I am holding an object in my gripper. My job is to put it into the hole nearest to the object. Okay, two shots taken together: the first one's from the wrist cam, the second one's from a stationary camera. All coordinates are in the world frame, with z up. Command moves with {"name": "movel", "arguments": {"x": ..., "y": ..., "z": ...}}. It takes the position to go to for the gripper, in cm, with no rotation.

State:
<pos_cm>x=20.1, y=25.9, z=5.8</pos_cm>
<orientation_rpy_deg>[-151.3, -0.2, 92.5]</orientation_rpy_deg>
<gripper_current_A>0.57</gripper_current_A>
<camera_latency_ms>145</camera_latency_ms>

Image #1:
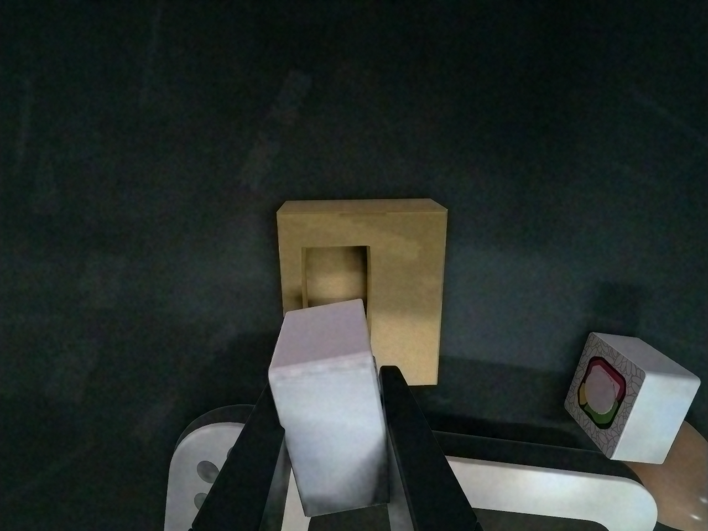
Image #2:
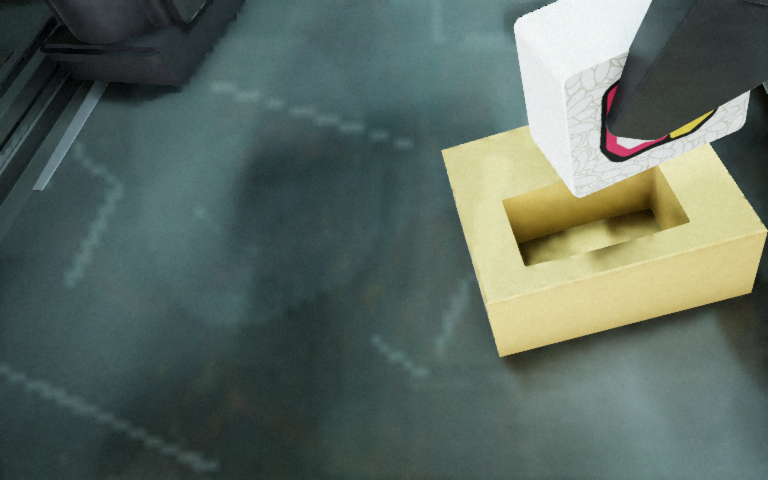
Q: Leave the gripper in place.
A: {"name": "movel", "arguments": {"x": 20.1, "y": 25.9, "z": 5.8}}
